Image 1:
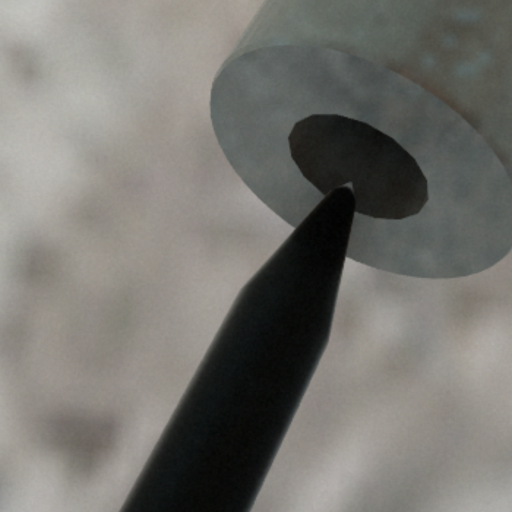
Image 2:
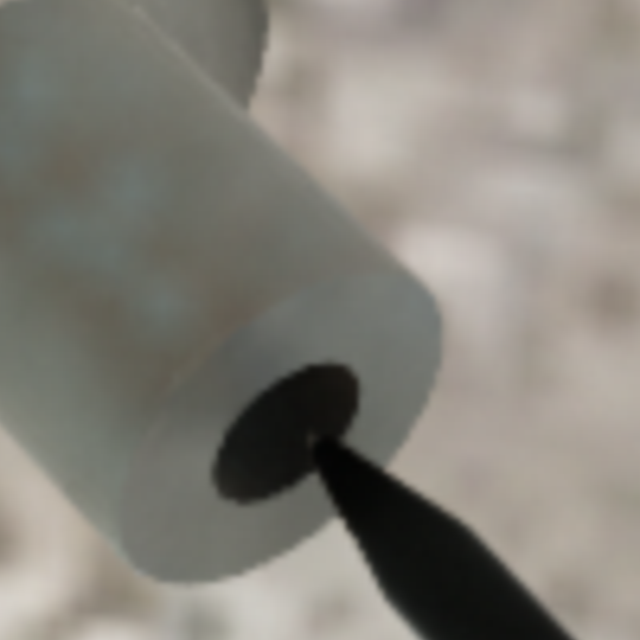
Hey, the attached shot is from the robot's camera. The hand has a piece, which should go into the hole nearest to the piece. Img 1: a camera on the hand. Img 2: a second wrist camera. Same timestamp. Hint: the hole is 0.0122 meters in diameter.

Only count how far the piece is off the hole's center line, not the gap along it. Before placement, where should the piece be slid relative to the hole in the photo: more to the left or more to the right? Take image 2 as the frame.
It should be slid more to the left.

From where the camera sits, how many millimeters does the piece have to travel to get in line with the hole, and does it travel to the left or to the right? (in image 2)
1 mm, to the left

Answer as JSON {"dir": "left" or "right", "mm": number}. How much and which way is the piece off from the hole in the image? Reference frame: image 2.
{"dir": "right", "mm": 1}

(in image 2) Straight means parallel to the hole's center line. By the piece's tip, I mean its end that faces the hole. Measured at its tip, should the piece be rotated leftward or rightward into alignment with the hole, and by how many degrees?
Leftward, 2°

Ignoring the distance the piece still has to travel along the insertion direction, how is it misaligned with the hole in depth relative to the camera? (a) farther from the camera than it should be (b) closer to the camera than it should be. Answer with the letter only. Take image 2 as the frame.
a

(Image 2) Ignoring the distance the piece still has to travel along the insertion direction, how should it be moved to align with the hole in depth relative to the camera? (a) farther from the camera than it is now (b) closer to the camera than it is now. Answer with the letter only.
b

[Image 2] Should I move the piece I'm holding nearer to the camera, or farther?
I should move it nearer.

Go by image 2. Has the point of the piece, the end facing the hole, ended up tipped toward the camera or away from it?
Away from it

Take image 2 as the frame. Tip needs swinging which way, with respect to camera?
Toward the camera.

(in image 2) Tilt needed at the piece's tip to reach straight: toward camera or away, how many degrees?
Toward, 3°
